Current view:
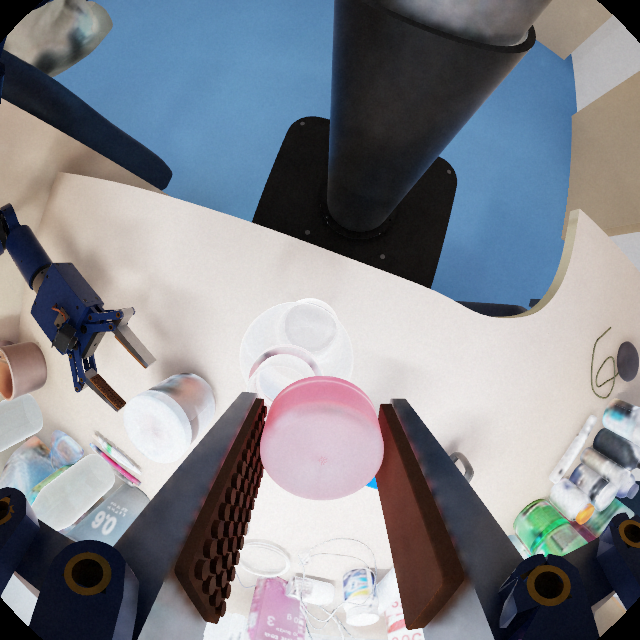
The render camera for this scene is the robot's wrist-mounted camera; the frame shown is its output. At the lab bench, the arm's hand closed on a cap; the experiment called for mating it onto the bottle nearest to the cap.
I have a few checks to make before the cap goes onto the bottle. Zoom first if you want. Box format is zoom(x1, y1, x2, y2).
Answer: zoom(250, 260, 510, 520)
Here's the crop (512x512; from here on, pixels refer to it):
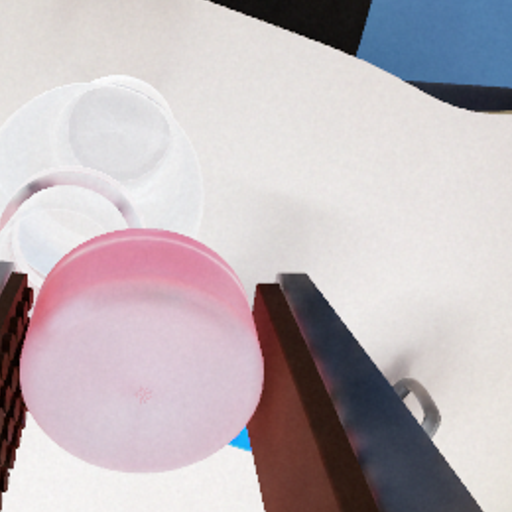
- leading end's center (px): (142, 326)
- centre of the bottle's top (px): (59, 269)
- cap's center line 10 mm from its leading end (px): (141, 364)
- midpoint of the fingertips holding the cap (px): (141, 343)
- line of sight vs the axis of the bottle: 22 degrees
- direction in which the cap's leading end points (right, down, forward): [0.01, -0.16, 0.99]
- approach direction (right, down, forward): [0.01, -0.09, 1.00]
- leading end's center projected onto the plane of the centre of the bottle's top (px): (143, 271)
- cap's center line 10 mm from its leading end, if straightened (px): (141, 359)
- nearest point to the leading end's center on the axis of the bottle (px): (36, 323)
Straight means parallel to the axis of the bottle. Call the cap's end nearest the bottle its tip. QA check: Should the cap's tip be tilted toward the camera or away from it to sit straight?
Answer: The tip should be tilted 4° away from the camera.
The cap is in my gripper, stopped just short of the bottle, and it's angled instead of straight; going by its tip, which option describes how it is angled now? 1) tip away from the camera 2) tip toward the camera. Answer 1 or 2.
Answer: 2
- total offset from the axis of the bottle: 15.6 mm
